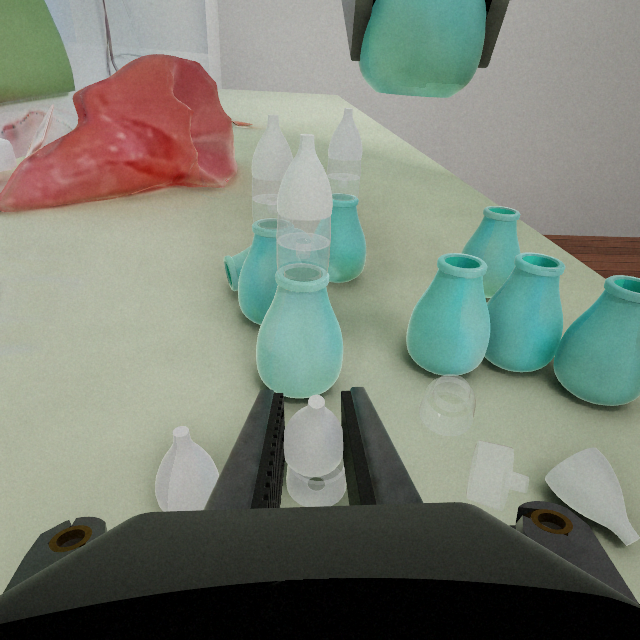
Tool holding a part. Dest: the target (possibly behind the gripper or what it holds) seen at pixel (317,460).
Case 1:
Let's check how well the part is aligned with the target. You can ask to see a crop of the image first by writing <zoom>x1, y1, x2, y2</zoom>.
<zoom>260, 340, 430, 510</zoom>
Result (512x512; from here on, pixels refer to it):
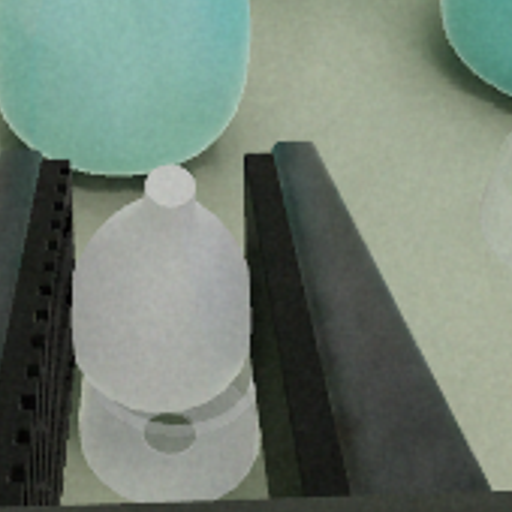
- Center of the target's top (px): [174, 361]
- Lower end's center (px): [160, 325]
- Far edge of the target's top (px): [178, 296]
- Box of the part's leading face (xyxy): [66, 244, 253, 414]
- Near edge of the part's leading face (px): [153, 414]
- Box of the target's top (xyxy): [84, 297, 263, 433]
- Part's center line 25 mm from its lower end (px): [170, 191]
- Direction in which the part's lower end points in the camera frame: [-0.05, 0.70, 0.71]
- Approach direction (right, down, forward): [-0.05, 0.87, 0.49]
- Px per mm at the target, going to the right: 9.3
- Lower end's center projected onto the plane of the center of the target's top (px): [158, 357]
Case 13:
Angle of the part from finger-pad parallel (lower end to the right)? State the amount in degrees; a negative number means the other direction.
-3.3
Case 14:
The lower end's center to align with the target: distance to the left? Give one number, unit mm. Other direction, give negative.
-1.8
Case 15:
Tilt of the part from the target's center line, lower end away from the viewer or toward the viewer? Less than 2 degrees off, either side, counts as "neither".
Away
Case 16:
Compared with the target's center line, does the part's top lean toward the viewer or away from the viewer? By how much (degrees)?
Toward, 16.1 degrees
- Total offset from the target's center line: 1.8 mm
